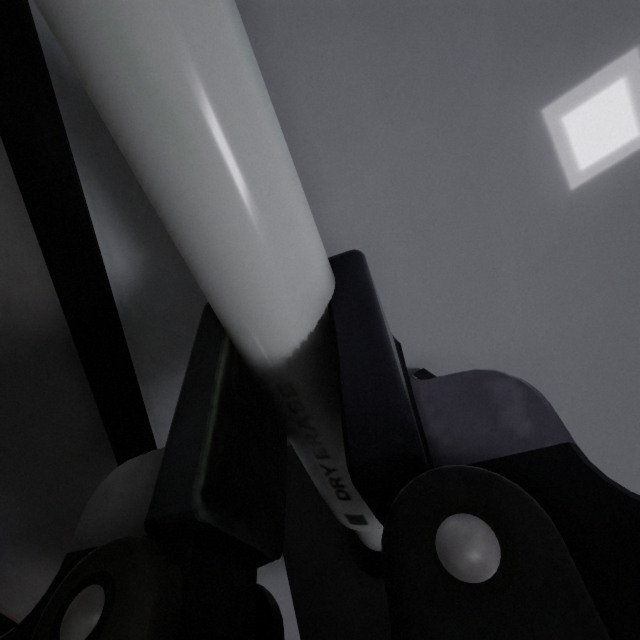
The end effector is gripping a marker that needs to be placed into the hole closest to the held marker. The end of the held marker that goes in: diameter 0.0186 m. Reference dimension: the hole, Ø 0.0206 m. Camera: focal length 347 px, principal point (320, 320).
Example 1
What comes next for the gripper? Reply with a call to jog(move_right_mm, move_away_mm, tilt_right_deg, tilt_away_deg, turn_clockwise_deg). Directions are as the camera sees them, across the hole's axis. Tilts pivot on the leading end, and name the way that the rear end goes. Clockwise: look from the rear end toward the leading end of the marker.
jog(0.1, -1.5, -1, 8, 0)
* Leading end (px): (383, 523)
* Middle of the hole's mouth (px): (387, 532)
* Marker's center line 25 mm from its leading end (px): (352, 459)
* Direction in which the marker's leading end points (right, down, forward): [0.34, 0.81, 0.47]
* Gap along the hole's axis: 1 mm
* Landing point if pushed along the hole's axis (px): (384, 527)
